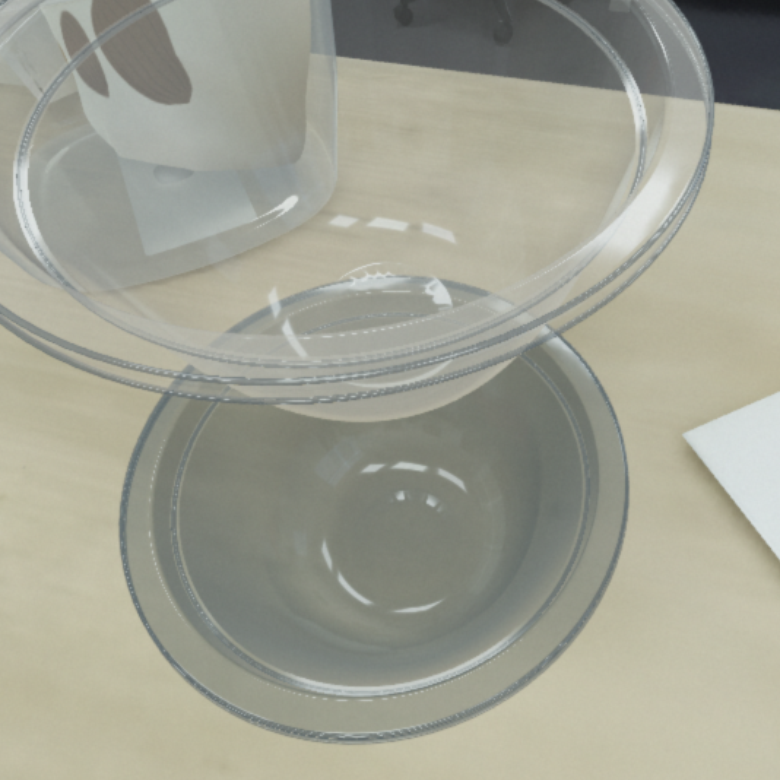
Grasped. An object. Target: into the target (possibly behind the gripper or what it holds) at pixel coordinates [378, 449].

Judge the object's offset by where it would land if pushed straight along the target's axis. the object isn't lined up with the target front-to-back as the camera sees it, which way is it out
back, away from the camera
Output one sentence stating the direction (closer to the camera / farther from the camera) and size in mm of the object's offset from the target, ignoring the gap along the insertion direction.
The object is 30 mm farther from the camera.
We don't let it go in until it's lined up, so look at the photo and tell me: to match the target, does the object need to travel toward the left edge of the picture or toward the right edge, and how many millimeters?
Toward the left edge, 8 mm
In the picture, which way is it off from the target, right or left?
right
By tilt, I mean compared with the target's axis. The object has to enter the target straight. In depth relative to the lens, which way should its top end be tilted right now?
Away from the lens
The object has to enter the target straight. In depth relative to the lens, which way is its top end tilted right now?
Toward the lens
